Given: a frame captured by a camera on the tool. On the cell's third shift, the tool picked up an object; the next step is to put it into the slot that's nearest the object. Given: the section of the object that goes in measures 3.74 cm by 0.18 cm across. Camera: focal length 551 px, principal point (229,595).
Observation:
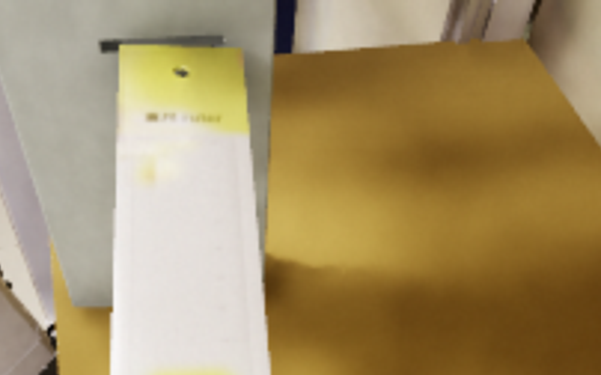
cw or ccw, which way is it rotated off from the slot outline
cw
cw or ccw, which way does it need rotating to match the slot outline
ccw
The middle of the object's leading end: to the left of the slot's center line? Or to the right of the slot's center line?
right
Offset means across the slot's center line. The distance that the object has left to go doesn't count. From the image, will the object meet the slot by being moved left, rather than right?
Yes
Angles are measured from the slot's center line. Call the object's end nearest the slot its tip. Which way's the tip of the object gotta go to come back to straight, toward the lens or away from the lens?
Away
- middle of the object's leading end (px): (181,48)
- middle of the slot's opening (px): (161,43)
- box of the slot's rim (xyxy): [98, 34, 223, 52]
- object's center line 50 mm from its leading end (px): (184,159)
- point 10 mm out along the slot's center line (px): (161,60)
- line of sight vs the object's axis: 26°
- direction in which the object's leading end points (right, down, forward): [-0.05, -0.94, 0.33]
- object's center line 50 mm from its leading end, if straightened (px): (184,146)
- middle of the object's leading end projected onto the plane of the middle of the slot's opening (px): (181,43)
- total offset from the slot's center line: 5.9 mm
